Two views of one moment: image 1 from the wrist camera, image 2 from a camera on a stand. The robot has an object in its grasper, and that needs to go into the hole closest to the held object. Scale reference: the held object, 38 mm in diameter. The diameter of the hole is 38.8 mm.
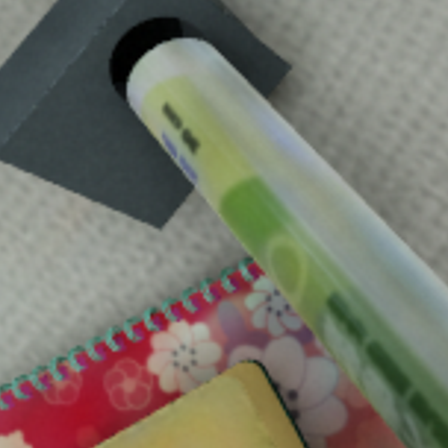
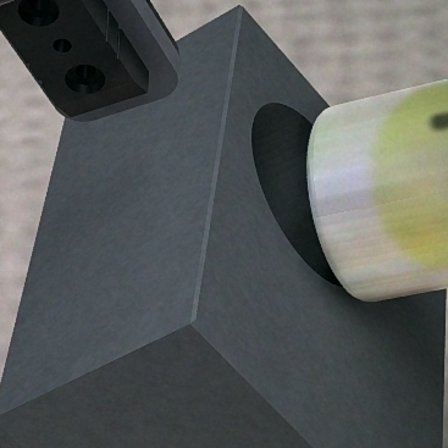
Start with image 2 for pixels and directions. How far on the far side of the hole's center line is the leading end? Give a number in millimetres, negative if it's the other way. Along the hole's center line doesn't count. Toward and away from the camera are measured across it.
1.3
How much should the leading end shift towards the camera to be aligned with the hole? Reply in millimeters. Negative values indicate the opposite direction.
1.3
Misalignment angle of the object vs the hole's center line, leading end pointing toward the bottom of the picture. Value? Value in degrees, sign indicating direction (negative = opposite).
-14
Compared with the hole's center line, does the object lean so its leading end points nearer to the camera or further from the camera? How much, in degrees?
Nearer, 2 deg
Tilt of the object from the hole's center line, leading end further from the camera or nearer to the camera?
Nearer
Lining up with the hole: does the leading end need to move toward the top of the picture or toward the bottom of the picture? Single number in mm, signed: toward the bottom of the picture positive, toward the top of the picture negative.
-4.7
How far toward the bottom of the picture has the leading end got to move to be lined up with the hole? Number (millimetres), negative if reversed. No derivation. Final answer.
-4.7
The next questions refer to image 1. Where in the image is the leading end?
(174, 78)
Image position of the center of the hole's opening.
(163, 65)
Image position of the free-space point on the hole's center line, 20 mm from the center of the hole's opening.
(184, 84)
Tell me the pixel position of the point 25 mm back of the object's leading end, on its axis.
(207, 115)
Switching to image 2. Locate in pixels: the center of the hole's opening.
(312, 194)
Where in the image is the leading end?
(344, 205)
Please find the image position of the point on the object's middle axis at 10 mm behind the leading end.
(393, 195)
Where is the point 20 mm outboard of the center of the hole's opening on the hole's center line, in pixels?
(400, 150)
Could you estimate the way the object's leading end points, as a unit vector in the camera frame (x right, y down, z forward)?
[-0.85, 0.17, 0.49]
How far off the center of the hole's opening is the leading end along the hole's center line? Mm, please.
4.3 mm
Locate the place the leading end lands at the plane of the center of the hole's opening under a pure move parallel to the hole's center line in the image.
(325, 214)
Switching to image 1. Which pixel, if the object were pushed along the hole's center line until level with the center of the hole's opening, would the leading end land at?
(170, 74)
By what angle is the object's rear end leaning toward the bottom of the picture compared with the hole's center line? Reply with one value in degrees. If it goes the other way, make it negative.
13
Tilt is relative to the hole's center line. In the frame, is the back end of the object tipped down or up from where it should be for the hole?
down
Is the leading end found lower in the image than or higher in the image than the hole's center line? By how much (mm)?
Lower, 4.6 mm
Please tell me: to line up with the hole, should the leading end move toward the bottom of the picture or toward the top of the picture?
Up
